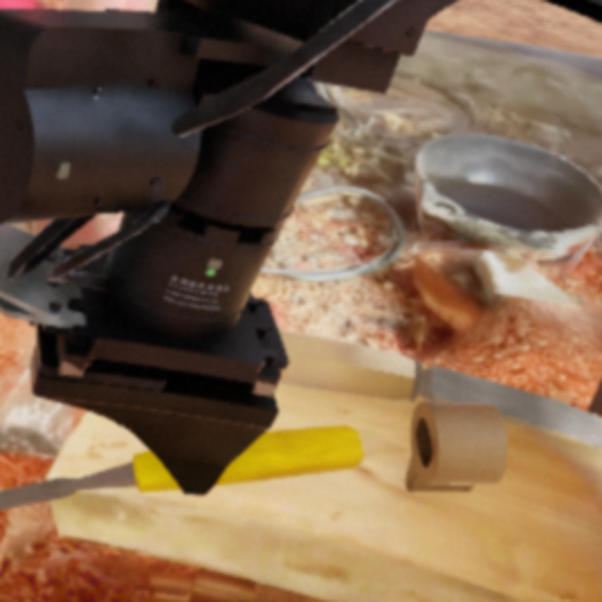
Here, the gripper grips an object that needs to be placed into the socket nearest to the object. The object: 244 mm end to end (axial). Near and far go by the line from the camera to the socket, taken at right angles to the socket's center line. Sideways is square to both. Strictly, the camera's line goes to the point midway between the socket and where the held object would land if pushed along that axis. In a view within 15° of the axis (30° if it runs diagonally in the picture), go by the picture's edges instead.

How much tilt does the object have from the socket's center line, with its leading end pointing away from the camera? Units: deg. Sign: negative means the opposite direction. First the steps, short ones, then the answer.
If it were straight, the object would be seen about 75° from end-on
It's seen about 78° from end-on
Its back end leans 78 - 75 = 3° away from the camera, so its leading end points towards the camera
Final answer: -3

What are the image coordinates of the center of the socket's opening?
(423, 442)

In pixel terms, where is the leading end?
(361, 446)

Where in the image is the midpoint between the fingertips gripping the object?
(176, 469)

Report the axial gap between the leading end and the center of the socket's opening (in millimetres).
32.5

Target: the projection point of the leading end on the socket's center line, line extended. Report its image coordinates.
(361, 442)

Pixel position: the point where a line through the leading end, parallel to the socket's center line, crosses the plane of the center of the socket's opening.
(423, 446)
